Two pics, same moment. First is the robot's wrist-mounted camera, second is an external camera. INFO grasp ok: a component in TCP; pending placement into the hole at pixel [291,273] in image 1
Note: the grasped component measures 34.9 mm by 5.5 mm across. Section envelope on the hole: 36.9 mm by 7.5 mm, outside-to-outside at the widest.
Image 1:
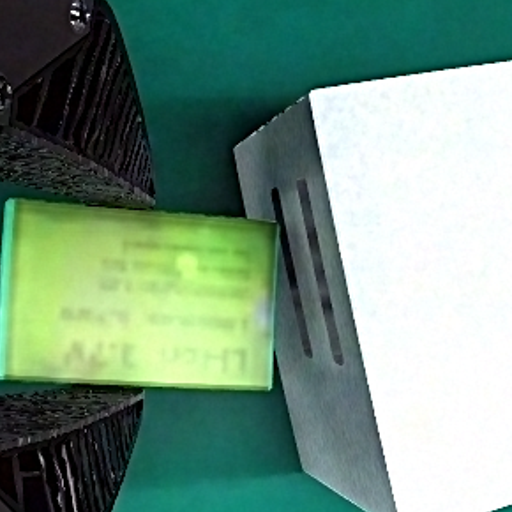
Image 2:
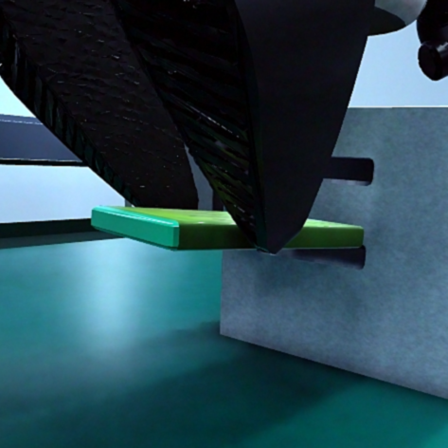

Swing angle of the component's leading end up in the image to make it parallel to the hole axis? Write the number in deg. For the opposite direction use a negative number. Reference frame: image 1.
15

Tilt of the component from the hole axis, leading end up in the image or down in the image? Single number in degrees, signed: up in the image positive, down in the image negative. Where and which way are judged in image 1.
-15

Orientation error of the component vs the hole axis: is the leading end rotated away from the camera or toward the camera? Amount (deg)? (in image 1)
Away, 5°

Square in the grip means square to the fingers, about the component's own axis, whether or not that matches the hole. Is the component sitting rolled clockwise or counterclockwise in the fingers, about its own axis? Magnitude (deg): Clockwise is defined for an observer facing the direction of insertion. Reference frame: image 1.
Counterclockwise, 1°

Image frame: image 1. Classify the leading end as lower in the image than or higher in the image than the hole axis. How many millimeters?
Lower, 6.0 mm

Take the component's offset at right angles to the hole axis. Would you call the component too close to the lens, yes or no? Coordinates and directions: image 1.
Yes

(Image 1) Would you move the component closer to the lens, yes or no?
No

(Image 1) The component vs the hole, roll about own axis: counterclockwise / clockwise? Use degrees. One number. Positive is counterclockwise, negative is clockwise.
1

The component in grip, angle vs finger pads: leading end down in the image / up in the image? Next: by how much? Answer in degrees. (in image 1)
0°
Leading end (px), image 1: (273, 306)
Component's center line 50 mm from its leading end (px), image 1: (29, 290)
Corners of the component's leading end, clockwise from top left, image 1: (274, 222), (282, 220), (273, 392), (266, 390)
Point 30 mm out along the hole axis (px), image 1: (154, 303)
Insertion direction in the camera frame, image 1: [0.89, -0.20, 0.42]
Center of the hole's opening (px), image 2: (307, 248)
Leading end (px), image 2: (315, 229)
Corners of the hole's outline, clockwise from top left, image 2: (256, 228), (366, 244), (364, 271), (255, 252)
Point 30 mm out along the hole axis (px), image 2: (249, 263)
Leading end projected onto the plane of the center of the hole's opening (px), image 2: (326, 227)
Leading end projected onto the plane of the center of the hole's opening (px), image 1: (304, 299)

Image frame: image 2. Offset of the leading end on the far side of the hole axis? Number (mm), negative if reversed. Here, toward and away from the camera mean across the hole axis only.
-7.6

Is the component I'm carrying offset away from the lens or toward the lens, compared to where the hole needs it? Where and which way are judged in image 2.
It's offset toward the lens.

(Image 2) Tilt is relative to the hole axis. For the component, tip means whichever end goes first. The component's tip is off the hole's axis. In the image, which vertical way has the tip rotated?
Down

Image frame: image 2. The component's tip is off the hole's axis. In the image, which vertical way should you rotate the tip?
Up

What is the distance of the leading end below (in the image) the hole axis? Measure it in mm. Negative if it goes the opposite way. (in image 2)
-4.8

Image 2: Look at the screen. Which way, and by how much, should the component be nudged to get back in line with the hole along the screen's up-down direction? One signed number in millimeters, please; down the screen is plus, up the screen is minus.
+4.8 mm

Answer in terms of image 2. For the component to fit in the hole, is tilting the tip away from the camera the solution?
Yes

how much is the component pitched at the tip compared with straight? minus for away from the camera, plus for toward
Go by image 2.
+14°
